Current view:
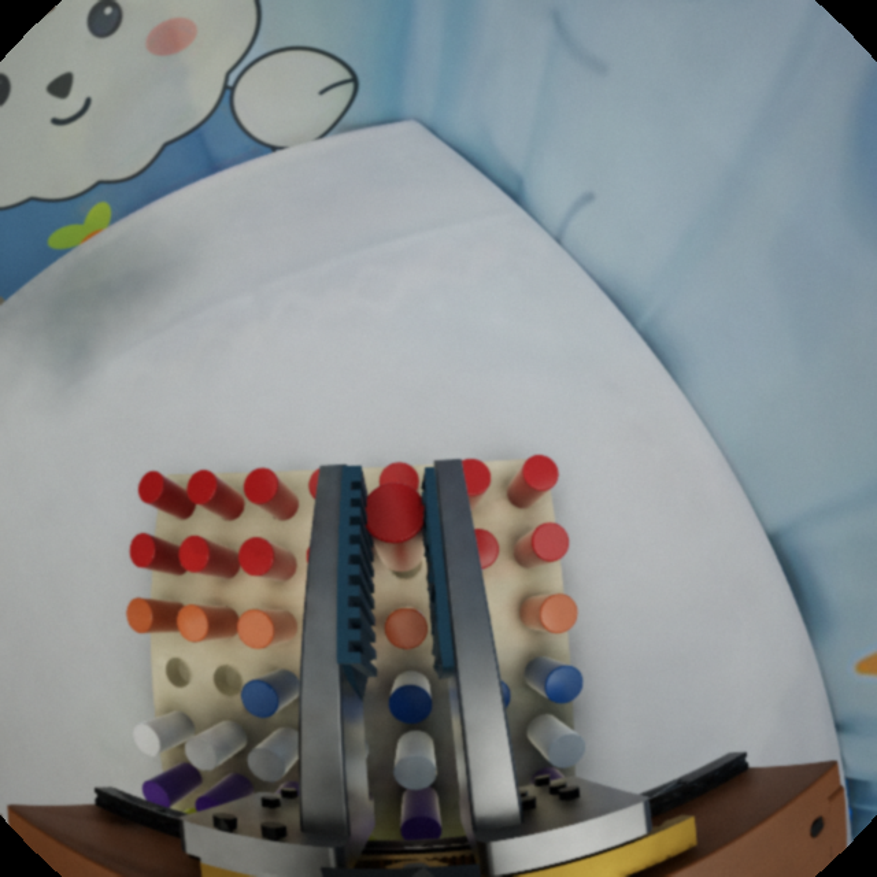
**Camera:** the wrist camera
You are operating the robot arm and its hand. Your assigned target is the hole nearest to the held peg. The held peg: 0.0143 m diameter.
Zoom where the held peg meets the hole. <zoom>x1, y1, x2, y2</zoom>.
<zoom>340, 480, 480, 620</zoom>
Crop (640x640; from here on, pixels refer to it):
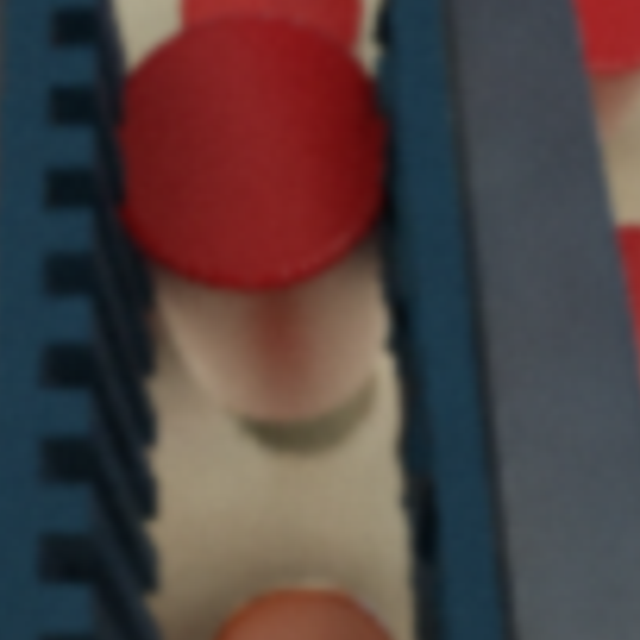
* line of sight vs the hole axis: 6.1°
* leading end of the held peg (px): (282, 322)
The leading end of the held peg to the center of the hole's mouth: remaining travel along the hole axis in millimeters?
Unclear when looking along the axis: roughly 29 to 47 mm. A look from the side would settle it.
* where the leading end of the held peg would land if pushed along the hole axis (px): (299, 377)
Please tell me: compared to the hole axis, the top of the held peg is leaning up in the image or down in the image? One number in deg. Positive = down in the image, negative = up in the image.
-4.8
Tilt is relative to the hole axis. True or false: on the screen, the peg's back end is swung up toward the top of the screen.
True
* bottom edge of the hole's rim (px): (295, 454)
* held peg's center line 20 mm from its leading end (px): (268, 250)
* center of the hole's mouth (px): (297, 377)
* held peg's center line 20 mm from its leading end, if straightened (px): (269, 278)
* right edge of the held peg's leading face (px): (386, 324)
